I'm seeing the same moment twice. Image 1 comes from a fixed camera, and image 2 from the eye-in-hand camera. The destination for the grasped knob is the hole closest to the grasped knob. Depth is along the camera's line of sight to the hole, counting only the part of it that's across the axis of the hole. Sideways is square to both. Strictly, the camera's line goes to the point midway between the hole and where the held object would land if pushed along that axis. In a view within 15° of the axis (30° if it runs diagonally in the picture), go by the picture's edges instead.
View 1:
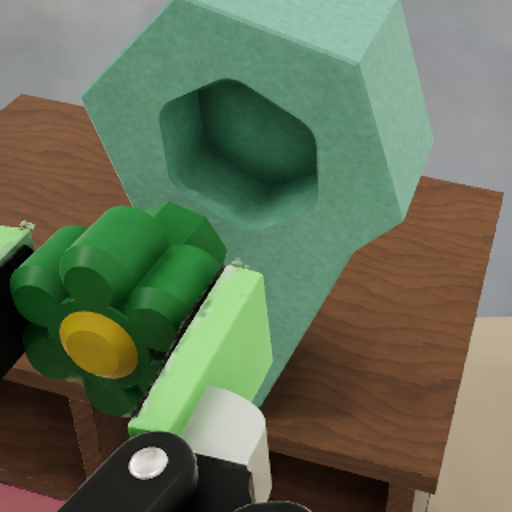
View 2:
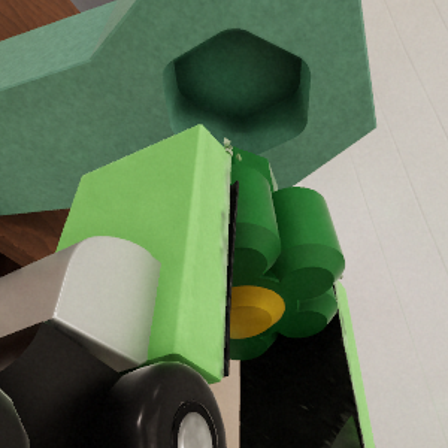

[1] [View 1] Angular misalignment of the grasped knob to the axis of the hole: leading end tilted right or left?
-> Right
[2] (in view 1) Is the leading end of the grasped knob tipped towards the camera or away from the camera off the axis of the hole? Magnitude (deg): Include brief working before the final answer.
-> If it were straight, the grasped knob would be seen about 48° from end-on
It's seen about 44° from end-on
Its rear end leans 48 - 44 = 4° towards the camera, so its leading end points away from the camera
Answer: 4° away
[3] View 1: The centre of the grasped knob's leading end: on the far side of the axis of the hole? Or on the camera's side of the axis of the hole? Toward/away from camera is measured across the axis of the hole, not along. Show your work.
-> View 1: leading end at [180, 245], hole at [239, 159]
View 2: leading end at [229, 183], hole at [237, 102]
Let g be the gap along the axis, d the offset away from view 1's camera, and s the offset to the right in view 1
s ≈ 0.5 mm
In view 1 it looks 21.7 mm out along the axis: 0.66 g + 0.75 d = 21.7
In view 2 it looks -1.8 mm across the axis (right is positive): -1.0 d - 0.01 s = -1.8
Solving: g = 30.8 mm, d = 1.8 mm
Answer: Far side
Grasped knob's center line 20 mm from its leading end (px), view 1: [132, 304]
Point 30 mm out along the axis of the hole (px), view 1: [183, 236]
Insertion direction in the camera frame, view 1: [0.25, -0.55, 0.80]
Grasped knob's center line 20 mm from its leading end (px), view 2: [235, 255]
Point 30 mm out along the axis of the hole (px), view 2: [237, 179]
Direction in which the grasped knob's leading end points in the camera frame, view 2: [-0.10, -0.64, 0.76]
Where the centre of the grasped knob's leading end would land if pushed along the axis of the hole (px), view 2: [231, 103]
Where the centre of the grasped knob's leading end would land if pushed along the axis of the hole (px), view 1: [237, 165]
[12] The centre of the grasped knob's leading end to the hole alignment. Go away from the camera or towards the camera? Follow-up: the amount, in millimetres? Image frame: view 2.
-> 0.5 mm towards
